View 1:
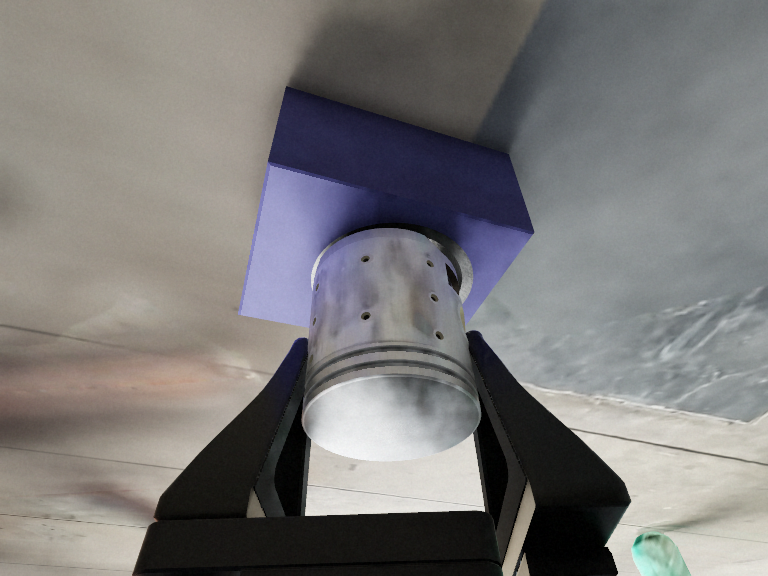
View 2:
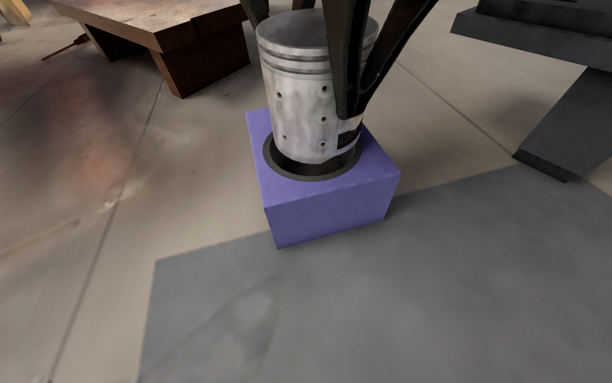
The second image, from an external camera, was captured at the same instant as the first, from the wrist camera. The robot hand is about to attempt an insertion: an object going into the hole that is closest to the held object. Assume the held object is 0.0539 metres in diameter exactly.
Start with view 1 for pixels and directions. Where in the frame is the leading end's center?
(385, 282)

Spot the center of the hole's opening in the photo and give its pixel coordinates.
(392, 284)

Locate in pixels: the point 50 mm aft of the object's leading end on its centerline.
(390, 398)

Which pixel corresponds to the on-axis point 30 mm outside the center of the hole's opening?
(394, 347)

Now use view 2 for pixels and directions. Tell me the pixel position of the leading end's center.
(316, 134)

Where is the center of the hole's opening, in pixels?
(311, 144)

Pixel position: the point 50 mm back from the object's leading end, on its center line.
(316, 46)

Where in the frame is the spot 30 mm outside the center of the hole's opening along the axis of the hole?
(310, 100)

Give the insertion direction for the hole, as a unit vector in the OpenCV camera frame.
[0.05, 0.63, 0.77]

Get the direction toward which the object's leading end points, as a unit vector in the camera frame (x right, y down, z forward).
[0.03, 0.63, 0.78]

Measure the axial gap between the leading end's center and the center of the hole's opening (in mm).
3.8 mm

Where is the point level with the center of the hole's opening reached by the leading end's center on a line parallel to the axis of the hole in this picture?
(316, 139)

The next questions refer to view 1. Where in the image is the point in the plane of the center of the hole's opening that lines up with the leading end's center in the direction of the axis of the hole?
(385, 275)

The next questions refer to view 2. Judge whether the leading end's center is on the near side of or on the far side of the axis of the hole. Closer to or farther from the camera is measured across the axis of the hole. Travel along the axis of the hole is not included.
Far side

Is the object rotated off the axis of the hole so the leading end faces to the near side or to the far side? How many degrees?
0 degrees

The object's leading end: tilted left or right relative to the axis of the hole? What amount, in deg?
Left, 1 degree

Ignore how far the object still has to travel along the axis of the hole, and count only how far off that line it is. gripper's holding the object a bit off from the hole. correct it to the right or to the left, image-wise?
to the left

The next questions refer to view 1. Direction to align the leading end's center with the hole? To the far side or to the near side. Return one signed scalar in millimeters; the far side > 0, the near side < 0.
5.6

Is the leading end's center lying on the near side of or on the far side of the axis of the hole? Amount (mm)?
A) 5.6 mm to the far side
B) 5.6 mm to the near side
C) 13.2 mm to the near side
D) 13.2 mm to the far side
B
